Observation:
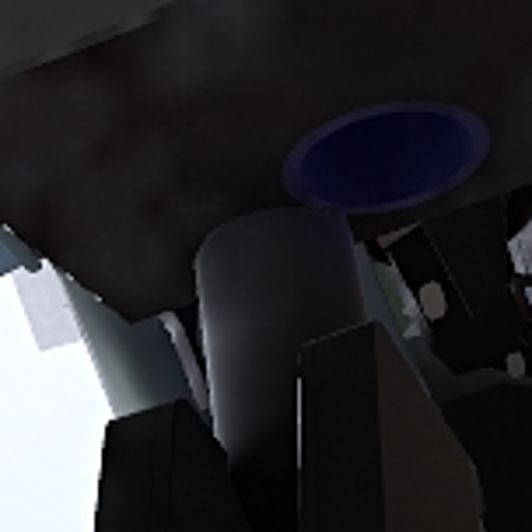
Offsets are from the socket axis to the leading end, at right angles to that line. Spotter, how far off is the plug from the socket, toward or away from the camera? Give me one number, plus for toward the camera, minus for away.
-3.0 mm

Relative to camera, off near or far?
Far

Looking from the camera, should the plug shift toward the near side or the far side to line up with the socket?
Near side

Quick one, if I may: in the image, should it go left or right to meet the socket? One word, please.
right

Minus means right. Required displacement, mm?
-11.5 mm
